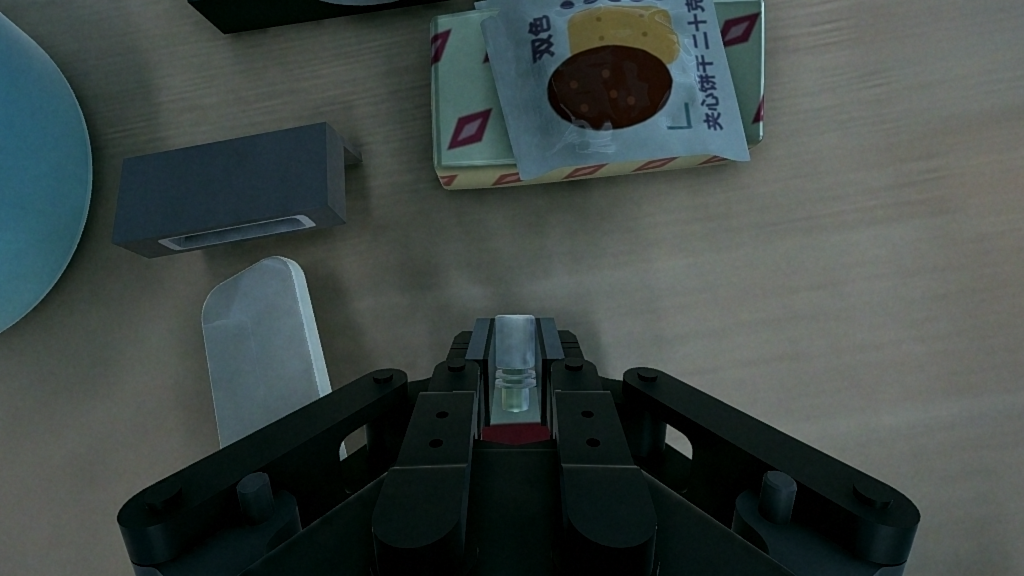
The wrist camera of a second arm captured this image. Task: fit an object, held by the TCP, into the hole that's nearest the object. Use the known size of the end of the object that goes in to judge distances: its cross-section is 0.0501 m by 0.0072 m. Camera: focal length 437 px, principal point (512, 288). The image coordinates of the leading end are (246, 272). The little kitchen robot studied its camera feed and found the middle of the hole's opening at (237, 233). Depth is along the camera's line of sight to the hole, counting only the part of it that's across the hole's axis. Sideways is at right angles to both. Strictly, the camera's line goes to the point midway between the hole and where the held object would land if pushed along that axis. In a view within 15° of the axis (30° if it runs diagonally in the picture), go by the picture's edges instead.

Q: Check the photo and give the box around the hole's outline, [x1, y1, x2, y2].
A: [165, 216, 307, 248]

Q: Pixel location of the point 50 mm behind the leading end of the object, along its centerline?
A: (268, 386)

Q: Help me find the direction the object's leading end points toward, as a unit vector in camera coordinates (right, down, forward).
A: [-0.35, -0.89, 0.29]

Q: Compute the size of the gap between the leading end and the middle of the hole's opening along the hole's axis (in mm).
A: 9.9 mm

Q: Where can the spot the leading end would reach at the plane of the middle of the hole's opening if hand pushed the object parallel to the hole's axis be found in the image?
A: (247, 251)

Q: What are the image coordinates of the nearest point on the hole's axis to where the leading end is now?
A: (236, 256)

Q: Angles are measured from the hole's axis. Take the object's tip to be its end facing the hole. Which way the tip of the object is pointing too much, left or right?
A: It points too much to the left.

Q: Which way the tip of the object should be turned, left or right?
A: It should be turned to the right.

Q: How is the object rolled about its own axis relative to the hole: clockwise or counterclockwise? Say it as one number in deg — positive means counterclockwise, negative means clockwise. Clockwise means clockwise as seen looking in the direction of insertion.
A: 15.6

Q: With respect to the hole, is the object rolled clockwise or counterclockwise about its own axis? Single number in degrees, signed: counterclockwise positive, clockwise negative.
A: 15.6

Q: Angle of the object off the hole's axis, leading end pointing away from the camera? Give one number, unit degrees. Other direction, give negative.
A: 6.2

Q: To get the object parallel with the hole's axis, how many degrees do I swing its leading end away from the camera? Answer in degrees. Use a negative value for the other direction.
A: -6.2

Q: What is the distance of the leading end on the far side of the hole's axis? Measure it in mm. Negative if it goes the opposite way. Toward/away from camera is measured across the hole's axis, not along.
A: 16.8

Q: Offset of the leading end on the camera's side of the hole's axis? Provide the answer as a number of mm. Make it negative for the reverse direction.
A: -16.8
